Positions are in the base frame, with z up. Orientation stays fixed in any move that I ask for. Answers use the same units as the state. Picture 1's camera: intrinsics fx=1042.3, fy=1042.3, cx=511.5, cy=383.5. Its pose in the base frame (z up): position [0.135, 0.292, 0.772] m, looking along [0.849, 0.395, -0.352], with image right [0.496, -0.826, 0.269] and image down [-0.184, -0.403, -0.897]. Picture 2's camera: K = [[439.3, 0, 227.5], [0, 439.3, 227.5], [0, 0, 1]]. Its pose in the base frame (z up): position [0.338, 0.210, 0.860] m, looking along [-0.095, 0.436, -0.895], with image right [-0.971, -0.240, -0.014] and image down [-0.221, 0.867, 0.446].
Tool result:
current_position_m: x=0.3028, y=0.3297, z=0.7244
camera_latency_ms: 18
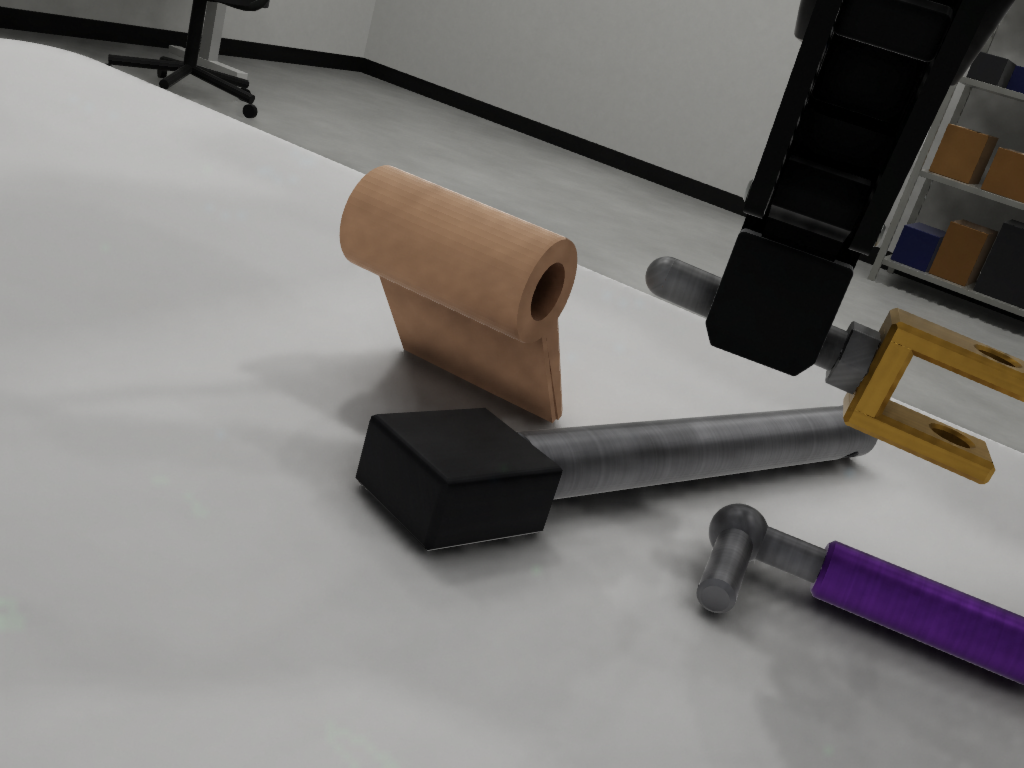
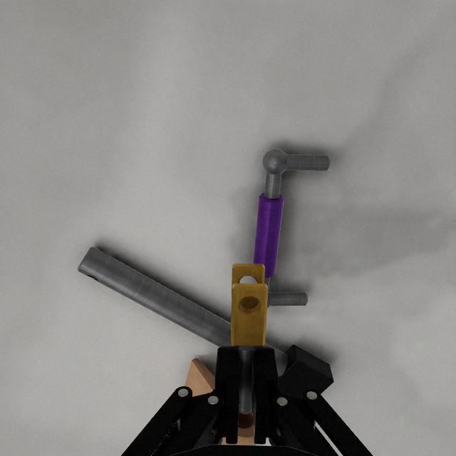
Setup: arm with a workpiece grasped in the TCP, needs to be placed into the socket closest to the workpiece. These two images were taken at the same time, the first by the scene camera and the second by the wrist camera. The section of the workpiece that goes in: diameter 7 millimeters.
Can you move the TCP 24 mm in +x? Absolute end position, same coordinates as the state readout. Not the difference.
x=0.3268, y=0.3297, z=0.7244
